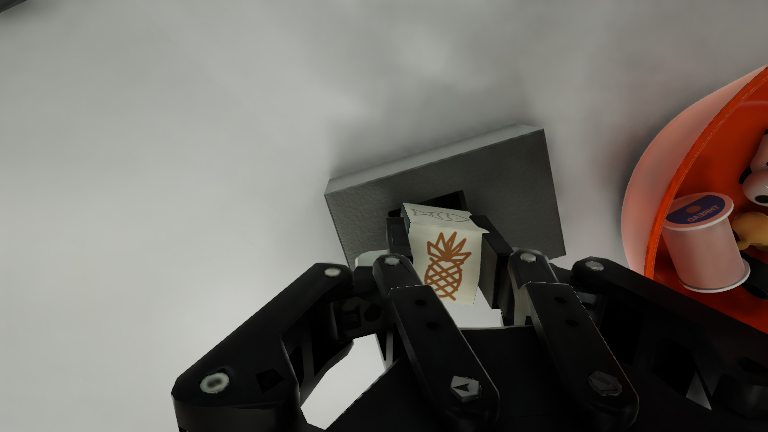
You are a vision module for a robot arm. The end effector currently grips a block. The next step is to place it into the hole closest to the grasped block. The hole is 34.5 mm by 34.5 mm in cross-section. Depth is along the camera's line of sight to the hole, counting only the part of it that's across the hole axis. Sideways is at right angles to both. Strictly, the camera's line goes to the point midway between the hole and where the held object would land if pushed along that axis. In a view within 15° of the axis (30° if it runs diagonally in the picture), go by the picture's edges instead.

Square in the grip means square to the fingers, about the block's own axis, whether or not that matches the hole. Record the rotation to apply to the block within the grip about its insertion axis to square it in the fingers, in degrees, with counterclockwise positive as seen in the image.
+8°

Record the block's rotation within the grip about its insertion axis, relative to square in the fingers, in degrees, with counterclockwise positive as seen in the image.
-8°

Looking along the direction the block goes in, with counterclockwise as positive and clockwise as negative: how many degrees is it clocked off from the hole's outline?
-25°

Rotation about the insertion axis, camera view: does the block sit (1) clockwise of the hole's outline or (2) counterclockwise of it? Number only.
1

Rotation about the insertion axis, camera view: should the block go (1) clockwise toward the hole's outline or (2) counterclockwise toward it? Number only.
2

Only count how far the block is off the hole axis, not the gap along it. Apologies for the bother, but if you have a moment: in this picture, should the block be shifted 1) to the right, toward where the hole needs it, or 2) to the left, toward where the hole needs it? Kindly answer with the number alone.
1
